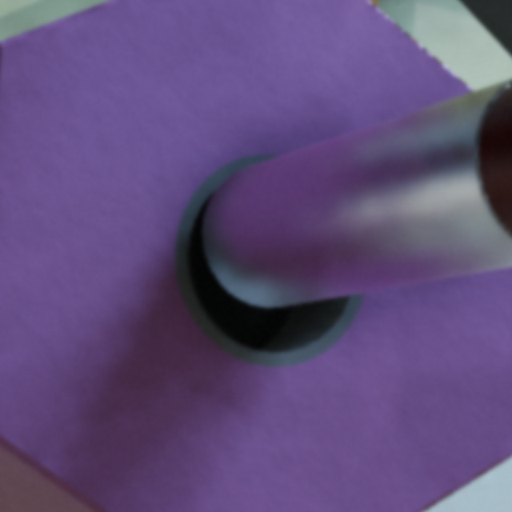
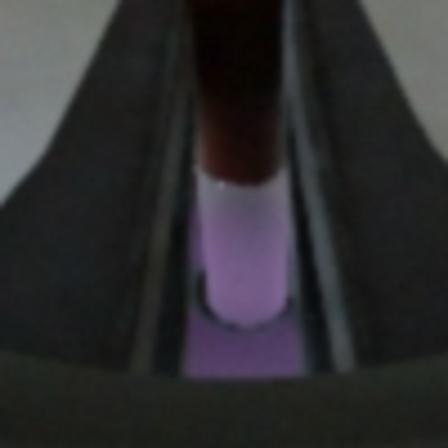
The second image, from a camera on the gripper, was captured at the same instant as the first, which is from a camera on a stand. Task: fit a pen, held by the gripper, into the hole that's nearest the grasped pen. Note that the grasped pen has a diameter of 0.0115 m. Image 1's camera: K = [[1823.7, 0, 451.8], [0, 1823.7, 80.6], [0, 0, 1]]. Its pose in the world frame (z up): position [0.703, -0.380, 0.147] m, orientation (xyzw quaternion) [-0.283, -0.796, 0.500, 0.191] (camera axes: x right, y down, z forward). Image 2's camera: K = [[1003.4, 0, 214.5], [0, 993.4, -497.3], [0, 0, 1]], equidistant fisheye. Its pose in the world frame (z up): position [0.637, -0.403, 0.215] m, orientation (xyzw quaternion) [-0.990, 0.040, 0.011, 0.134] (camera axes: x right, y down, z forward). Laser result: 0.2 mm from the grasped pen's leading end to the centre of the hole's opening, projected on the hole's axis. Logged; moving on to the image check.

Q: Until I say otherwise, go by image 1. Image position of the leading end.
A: (265, 236)

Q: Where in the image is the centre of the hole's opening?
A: (274, 259)

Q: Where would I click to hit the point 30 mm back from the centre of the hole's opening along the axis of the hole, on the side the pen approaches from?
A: (470, 207)

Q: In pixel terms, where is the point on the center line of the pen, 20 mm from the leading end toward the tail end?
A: (386, 205)

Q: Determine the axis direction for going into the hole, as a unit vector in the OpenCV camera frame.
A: [-0.52, 0.20, 0.83]

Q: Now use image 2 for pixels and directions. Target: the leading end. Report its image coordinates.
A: (247, 297)

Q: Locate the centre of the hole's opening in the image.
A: (245, 287)

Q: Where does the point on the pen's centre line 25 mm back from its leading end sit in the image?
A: (244, 217)

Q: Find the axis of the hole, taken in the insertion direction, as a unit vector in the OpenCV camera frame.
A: [0.04, 0.95, 0.30]

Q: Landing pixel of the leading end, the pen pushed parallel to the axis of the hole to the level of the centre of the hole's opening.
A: (247, 297)

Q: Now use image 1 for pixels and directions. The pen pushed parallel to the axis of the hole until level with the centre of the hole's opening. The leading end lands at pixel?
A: (264, 236)

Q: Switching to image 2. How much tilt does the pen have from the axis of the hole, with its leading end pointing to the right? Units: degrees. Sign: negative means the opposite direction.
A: -1

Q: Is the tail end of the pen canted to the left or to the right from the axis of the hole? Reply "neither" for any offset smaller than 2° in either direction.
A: neither

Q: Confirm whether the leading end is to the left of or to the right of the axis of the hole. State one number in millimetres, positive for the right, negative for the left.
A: +0.2

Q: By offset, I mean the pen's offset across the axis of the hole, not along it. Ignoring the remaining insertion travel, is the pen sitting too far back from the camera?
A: No.

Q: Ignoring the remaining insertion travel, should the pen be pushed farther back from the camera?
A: Yes.

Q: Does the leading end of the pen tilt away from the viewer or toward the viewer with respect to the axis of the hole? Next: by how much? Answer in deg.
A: Toward, 1°

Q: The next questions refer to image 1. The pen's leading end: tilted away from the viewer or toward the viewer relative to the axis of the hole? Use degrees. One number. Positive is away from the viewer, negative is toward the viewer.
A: 0
